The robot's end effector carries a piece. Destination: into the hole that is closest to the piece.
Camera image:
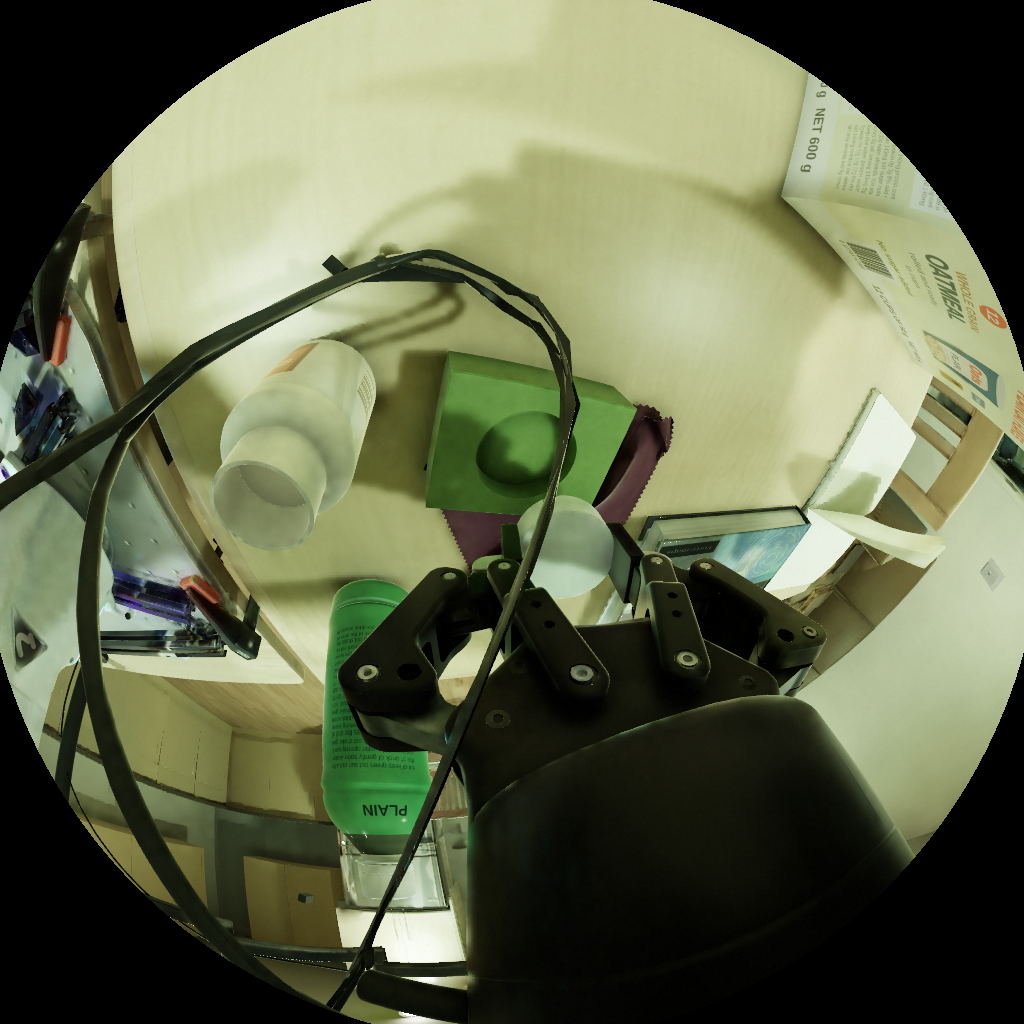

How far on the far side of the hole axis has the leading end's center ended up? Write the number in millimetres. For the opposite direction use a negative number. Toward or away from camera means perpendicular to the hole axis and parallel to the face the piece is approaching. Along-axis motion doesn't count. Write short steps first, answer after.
Leading end at [559, 539], hole at [527, 457]
Gap along the axis ≈ 24.2 mm
Pushed straight in, it lands at [546, 506]
Its miss has a component of 52.2 px away from the camera
Scale that way ≈ 1.55 px/mm
Offset = 52.2 / 1.55 = 33.7 mm
So: 33.7
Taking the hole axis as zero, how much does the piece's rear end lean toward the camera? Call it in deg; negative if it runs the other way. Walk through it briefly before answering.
If it were straight, the piece would be seen about 50° from end-on
It's seen about 28° from end-on
Its rear end leans 50 - 28 = 22° toward the camera, so its leading end points away from the camera
So: 22
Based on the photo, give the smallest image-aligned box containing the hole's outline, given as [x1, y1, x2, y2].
[475, 411, 576, 498]
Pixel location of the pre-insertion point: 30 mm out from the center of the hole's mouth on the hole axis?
[543, 498]
